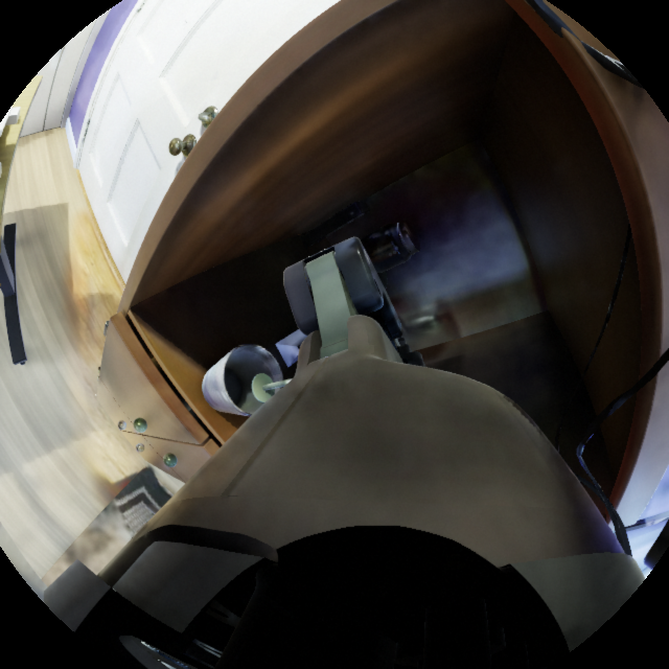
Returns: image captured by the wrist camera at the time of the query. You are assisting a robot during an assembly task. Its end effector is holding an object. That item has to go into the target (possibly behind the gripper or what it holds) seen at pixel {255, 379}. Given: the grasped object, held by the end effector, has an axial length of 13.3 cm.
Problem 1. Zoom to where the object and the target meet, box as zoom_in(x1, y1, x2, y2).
zoom_in(170, 320, 320, 470)
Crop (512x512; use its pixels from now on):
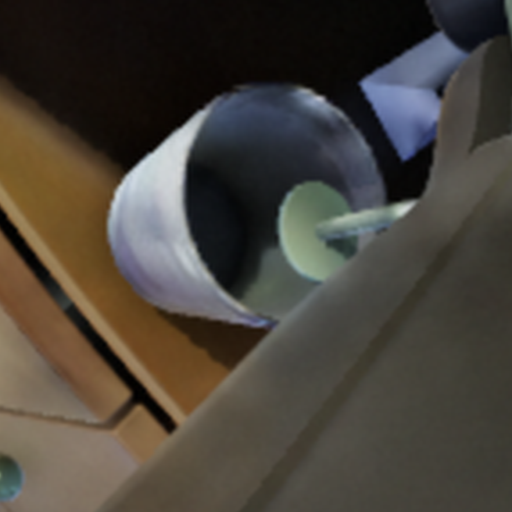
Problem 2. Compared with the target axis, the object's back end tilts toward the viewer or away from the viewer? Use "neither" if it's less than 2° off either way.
away
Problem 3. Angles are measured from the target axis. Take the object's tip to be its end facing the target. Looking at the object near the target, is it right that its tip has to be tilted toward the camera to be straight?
No
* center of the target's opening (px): (291,202)
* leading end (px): (316,232)
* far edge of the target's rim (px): (379,180)
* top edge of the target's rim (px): (261,87)
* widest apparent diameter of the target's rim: 239 px
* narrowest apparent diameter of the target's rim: 193 px
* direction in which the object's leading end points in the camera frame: [-0.82, 0.27, 0.50]
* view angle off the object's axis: 42°
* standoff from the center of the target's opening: 10 mm
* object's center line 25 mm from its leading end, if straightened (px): (376,218)
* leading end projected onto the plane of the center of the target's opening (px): (295,237)
